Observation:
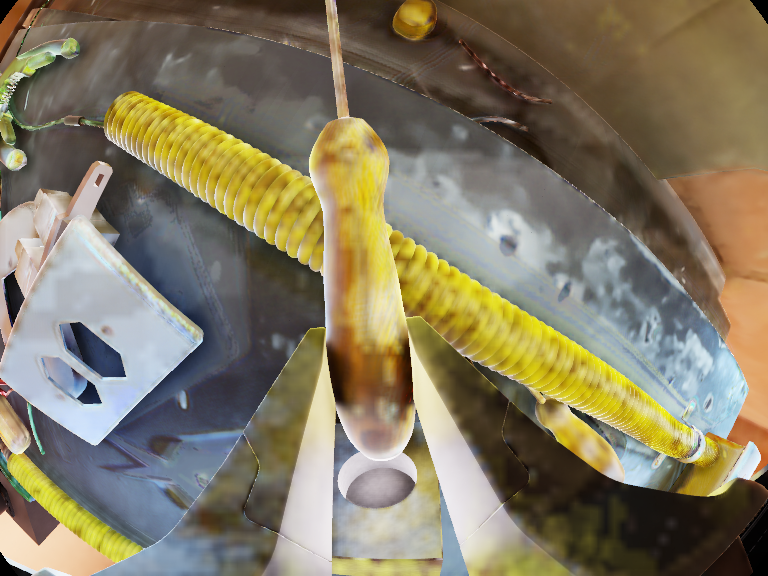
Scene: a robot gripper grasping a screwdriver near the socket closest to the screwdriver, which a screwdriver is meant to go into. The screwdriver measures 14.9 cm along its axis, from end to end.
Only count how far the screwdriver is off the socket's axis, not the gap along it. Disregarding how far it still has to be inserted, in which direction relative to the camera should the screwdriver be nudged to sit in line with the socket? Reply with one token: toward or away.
toward

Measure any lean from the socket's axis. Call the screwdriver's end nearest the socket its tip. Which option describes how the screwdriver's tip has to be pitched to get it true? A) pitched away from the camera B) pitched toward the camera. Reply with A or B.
A

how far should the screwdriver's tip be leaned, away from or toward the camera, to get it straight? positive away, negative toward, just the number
+4.9°
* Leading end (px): x=384, y=447
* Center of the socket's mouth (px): x=377, y=476
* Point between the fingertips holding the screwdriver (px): x=360, y=338
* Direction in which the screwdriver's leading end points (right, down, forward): [0.11, 0.92, 0.37]
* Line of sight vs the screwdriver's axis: 40.0°
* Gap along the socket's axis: 2 mm
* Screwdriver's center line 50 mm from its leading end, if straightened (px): x=361, y=305
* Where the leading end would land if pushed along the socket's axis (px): x=385, y=451
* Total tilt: 4.9°
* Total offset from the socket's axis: 9 mm
